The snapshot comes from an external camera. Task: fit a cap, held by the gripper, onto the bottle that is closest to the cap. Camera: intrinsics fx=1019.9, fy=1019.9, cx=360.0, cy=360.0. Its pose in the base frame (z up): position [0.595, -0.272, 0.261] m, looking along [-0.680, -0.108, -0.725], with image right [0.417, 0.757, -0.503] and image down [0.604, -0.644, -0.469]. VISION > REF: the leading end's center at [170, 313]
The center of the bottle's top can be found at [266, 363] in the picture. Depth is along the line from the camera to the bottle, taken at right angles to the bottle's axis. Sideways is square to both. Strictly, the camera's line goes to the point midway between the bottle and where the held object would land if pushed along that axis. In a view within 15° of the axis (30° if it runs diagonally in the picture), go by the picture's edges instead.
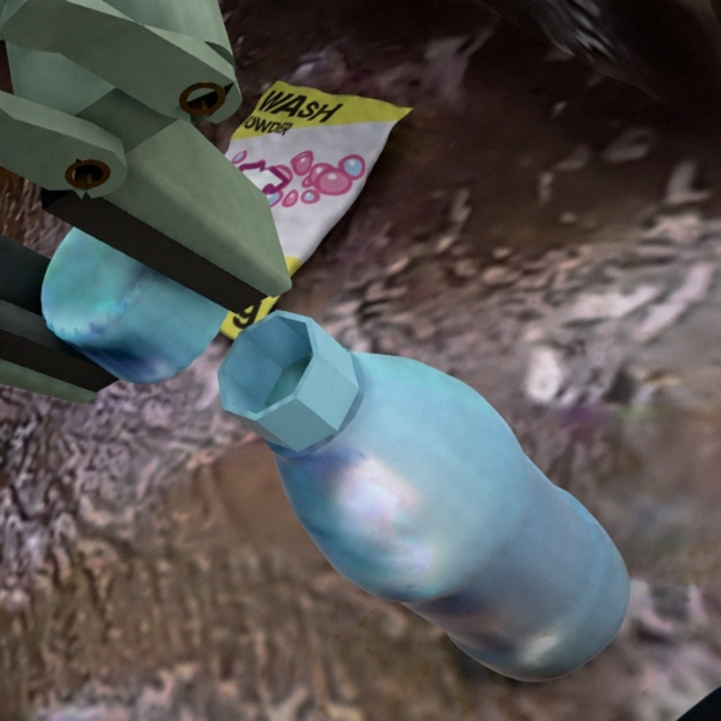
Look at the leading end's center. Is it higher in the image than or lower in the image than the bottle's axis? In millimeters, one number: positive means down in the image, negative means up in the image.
4.2
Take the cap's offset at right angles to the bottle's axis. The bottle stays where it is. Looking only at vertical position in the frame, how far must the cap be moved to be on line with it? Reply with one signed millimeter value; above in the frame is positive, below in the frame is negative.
+4.2 mm
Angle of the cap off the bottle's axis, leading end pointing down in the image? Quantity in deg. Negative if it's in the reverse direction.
-1.1
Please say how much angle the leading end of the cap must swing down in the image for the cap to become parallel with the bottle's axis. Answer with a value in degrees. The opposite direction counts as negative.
1.1
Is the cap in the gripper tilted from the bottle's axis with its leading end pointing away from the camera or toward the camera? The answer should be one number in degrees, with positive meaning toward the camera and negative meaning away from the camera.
0.8
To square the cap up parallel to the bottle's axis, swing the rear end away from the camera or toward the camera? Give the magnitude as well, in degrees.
0.8° toward
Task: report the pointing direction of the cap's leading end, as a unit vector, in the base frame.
[0.01, 0.02, -1.00]
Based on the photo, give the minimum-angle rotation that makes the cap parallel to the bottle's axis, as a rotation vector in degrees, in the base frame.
[-1, 1, 0]
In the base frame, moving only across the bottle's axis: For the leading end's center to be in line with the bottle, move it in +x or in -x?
+x
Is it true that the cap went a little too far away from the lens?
Yes
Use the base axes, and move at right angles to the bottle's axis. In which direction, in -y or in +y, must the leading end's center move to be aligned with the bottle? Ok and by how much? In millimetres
4.8 mm +y
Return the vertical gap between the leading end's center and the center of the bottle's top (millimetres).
25.3
